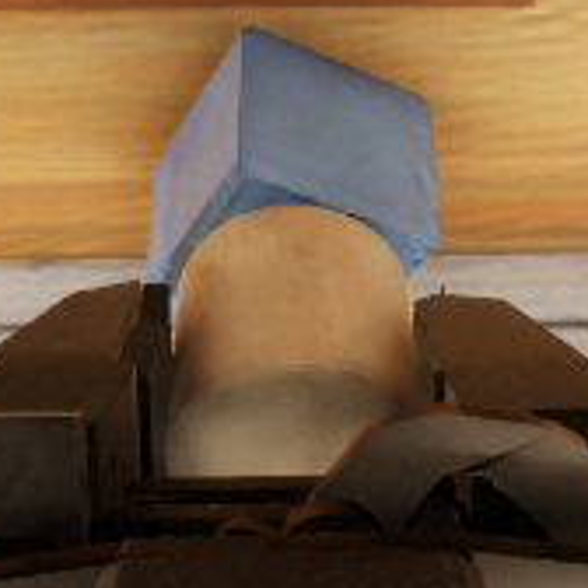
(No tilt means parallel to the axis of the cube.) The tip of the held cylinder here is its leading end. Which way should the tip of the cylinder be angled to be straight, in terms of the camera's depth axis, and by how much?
Toward the camera, 12°
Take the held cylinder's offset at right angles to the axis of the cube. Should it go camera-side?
No.
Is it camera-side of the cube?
Yes.
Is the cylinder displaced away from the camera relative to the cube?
No
